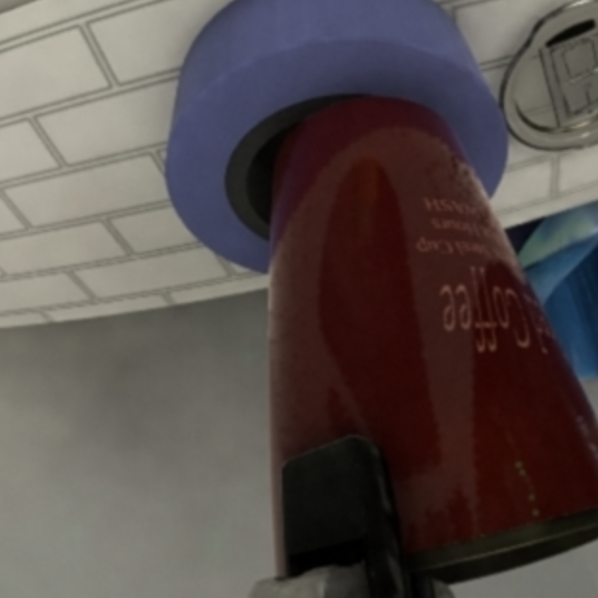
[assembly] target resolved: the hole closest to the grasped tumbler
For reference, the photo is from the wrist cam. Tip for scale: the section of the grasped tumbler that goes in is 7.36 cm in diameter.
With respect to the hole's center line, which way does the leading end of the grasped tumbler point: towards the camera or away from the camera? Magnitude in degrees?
away, 1°
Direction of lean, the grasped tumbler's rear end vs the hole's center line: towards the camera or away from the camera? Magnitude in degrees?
towards, 1°
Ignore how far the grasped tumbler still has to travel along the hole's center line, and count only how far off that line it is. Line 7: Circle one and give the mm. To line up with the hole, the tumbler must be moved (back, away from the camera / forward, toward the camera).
Back, away from the camera, 12.4 mm
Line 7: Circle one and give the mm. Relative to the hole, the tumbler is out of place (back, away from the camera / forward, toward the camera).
Forward, toward the camera, 12.4 mm
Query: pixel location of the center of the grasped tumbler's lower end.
(368,168)
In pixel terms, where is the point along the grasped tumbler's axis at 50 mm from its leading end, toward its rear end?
(392,279)
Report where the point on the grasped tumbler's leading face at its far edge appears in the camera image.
(378,226)
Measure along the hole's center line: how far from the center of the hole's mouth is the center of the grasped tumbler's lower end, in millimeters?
5.7 mm
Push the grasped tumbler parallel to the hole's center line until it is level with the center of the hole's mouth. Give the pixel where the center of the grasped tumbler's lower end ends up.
(365,157)
